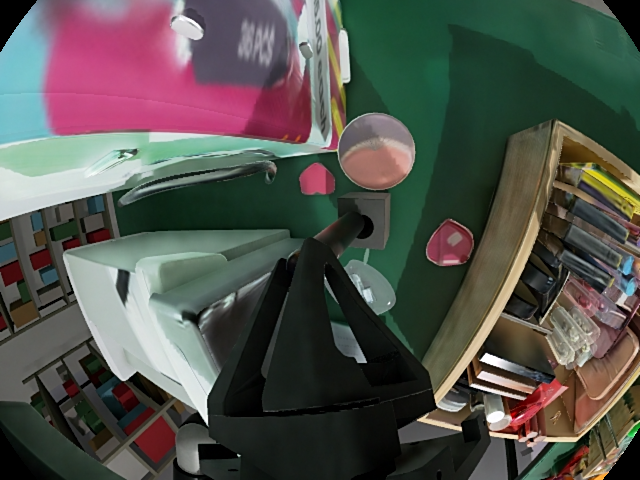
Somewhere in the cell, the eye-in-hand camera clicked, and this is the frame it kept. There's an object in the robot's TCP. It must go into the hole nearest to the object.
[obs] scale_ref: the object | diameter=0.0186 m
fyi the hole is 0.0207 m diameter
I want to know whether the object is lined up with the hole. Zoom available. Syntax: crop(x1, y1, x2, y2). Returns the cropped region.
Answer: crop(310, 160, 410, 260)
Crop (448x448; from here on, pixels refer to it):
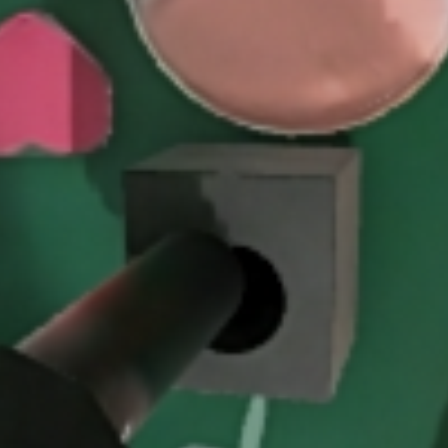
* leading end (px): (195, 279)
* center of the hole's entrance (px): (229, 299)
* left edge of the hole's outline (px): (174, 294)
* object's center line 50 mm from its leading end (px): (113, 356)
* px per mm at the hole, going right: 5.4
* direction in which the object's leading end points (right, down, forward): [0.35, -0.28, 0.89]
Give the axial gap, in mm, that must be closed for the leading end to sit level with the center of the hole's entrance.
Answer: Hard to tell from this far: probably 0 to 20 mm. A closer look would settle it.
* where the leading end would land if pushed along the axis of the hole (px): (197, 277)
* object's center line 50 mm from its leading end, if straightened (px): (113, 357)
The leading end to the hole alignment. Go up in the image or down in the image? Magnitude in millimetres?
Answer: down, 3.5 mm
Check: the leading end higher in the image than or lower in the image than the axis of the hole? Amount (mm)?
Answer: higher, 3.5 mm
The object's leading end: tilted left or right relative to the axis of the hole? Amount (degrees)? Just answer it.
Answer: 0.0°
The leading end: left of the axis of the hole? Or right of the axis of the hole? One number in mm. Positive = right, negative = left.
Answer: -6.2
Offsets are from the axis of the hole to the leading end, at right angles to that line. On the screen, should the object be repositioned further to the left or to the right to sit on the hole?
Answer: It should be repositioned further to the right.
